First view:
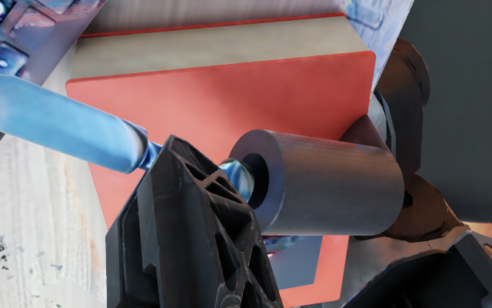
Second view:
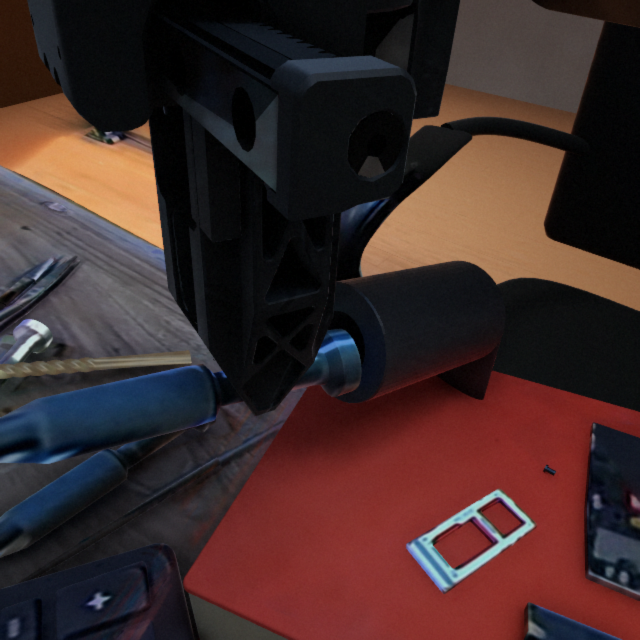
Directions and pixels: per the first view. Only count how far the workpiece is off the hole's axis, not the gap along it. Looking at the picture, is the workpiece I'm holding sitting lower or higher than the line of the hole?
lower

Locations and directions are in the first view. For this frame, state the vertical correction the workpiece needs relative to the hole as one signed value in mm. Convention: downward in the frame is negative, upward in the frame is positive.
+3 mm

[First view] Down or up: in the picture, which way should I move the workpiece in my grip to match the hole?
up

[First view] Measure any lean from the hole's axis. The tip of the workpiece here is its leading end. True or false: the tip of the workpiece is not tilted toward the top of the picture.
True

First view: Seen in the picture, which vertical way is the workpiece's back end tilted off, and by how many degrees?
Up, 14°

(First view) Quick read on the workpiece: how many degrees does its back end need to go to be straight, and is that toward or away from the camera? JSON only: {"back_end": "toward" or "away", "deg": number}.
{"back_end": "away", "deg": 3}

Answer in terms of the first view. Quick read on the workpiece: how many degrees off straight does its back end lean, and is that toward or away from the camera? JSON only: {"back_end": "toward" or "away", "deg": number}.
{"back_end": "toward", "deg": 3}

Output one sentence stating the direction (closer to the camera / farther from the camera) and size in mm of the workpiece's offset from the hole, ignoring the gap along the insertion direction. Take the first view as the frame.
The workpiece is 4 mm farther from the camera.

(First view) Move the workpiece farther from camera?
No
